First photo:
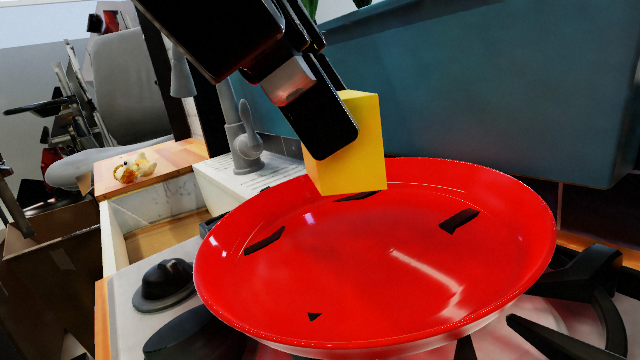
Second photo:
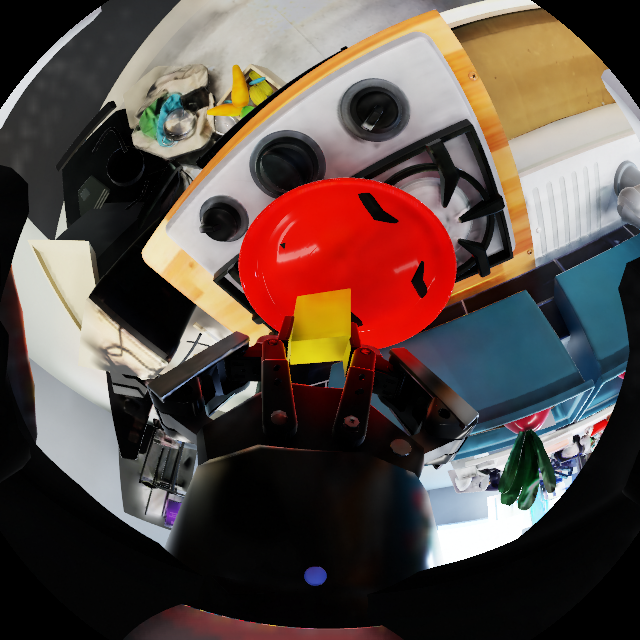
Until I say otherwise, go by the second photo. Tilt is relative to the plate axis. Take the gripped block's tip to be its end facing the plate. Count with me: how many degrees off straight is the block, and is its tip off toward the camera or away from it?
2 degrees, toward the camera.
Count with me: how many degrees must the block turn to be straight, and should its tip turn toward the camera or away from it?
2 degrees, away from the camera.
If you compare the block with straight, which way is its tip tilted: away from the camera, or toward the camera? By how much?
Toward the camera, 2 degrees
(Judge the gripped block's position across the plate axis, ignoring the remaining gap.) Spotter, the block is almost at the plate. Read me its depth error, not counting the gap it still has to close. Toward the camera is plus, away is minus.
+4 mm
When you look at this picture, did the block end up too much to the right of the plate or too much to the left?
left
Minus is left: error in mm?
-19 mm
